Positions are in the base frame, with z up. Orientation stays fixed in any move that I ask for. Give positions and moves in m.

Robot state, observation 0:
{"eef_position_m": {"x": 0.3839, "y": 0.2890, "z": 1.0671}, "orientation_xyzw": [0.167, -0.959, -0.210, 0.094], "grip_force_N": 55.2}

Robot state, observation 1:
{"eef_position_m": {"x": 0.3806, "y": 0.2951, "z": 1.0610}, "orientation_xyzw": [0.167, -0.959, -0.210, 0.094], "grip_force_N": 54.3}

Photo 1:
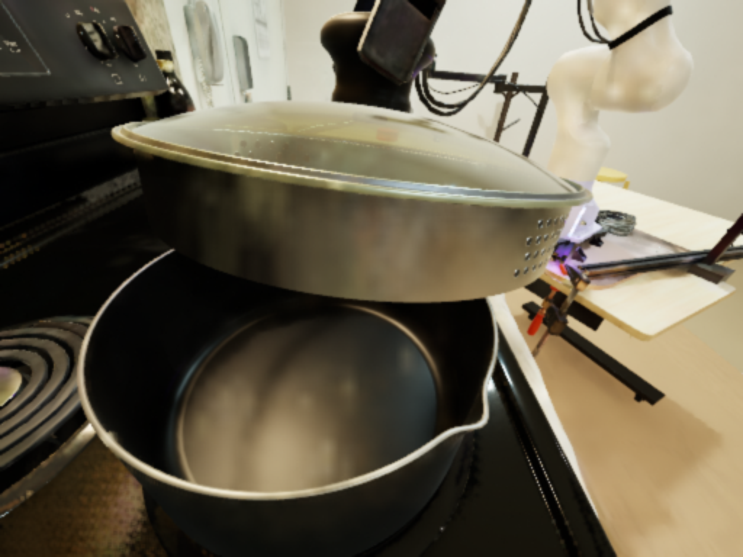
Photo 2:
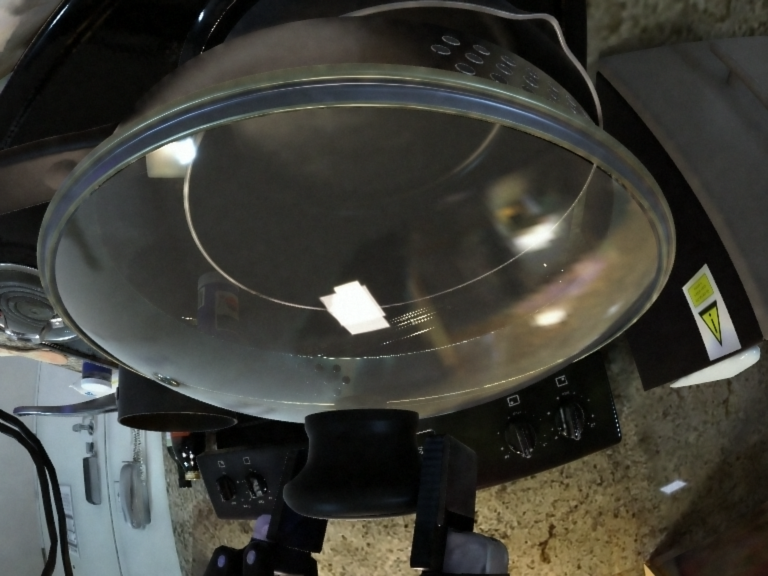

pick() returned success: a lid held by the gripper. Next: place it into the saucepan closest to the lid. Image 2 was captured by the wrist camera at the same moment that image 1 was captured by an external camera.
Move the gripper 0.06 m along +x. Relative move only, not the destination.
{"x": 0.0600, "y": 0.0000, "z": 0.0000}
